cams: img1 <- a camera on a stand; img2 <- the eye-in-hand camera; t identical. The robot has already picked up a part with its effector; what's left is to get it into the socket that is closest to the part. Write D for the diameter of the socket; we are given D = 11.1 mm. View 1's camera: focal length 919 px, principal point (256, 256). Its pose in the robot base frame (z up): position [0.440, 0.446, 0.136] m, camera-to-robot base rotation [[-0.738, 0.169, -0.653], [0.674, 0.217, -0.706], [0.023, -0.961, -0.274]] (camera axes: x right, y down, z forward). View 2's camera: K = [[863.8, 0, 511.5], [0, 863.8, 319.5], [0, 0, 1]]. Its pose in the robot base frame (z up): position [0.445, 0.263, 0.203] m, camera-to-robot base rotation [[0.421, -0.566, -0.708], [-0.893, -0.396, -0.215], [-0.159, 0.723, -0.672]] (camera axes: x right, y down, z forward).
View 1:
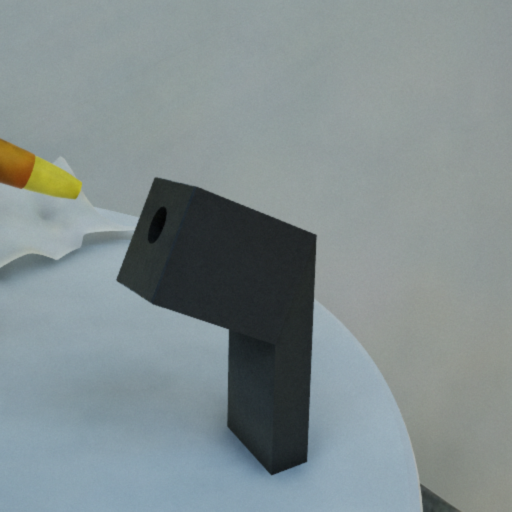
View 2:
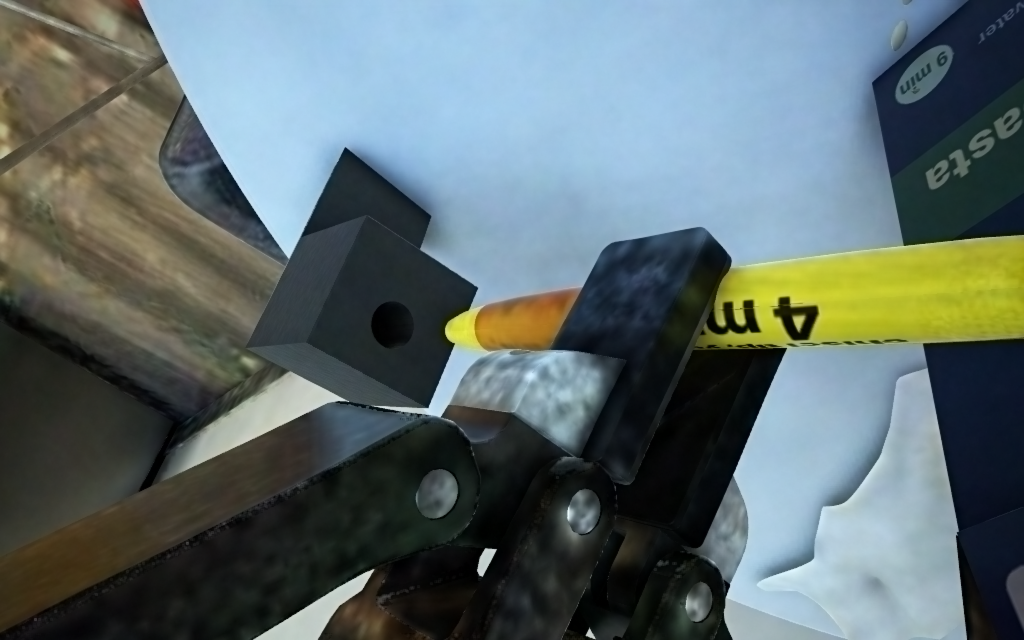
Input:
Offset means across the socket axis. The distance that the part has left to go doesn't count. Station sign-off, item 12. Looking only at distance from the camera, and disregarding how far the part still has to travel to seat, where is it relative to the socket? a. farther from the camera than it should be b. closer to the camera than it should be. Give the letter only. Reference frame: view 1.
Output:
a
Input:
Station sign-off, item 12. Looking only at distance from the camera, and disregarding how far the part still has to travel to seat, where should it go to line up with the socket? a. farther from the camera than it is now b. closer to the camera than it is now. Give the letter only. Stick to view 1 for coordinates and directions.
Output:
b
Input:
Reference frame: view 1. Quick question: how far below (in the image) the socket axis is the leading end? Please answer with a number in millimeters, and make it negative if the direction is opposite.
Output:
-1.2
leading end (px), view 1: (79, 191)
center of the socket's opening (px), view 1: (157, 225)
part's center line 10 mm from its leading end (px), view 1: (45, 178)
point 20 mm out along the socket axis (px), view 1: (91, 200)
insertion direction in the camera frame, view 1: [0.84, 0.32, 0.43]
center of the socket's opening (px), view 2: (392, 325)
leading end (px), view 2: (454, 331)
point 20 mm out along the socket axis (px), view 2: (437, 320)
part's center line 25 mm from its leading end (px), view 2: (525, 325)
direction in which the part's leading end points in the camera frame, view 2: [-0.59, 0.06, 0.80]
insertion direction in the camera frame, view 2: [-0.59, 0.06, 0.81]
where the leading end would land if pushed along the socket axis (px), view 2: (401, 335)
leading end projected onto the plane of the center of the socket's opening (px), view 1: (155, 219)
